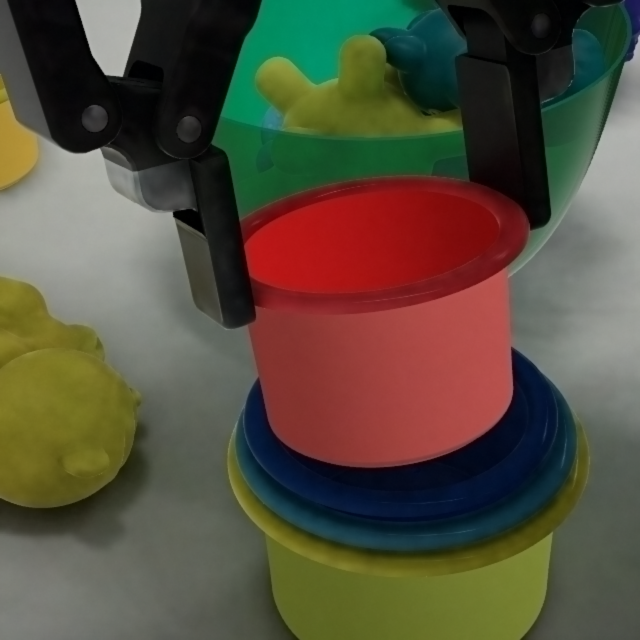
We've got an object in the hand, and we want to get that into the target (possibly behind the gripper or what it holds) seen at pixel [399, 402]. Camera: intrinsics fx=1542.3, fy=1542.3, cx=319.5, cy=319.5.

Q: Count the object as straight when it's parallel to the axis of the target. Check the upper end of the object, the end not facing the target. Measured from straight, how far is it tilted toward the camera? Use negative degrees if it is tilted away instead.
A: -8°
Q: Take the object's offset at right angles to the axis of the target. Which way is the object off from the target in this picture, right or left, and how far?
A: Left, 2 mm
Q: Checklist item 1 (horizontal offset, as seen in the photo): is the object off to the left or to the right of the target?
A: Left
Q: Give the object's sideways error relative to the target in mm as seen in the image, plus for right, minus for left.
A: -2 mm
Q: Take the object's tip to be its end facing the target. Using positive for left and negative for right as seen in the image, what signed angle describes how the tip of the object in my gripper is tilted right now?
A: -6°
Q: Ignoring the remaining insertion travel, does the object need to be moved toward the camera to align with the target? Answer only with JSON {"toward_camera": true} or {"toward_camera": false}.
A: {"toward_camera": false}
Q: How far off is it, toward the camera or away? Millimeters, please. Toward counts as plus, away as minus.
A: +11 mm
